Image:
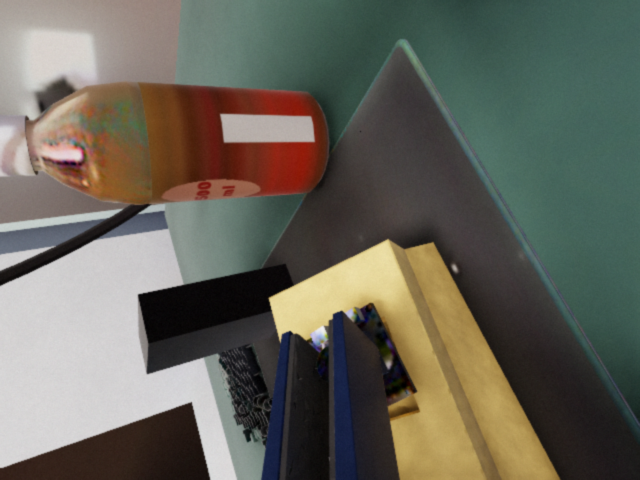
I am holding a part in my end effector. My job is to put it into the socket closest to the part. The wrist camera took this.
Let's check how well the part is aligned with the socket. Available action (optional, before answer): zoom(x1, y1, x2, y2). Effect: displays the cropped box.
zoom(240, 190, 530, 480)
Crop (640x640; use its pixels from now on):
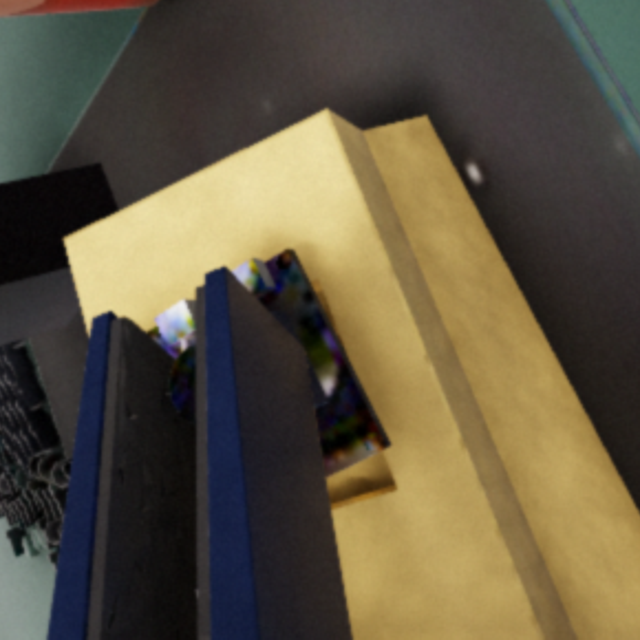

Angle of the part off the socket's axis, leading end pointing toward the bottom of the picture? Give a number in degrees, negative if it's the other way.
+1

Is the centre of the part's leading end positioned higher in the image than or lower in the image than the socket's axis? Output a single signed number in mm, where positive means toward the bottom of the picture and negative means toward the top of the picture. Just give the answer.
-4.2

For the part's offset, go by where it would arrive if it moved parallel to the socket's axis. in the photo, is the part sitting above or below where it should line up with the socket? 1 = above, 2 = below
1

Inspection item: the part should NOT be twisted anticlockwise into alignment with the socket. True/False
True

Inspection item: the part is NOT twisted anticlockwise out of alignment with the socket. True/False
False

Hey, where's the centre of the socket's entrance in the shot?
[264, 411]

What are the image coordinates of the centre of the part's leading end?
[254, 388]

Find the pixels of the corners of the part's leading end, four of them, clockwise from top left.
[139, 341], [294, 249], [392, 445], [214, 532]

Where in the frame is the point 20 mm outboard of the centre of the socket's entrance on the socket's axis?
[217, 420]

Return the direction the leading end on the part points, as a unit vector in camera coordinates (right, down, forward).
[0.48, 0.23, 0.85]

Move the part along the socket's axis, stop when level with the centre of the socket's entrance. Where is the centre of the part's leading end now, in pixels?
[263, 387]

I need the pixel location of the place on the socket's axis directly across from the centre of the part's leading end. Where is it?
[255, 413]
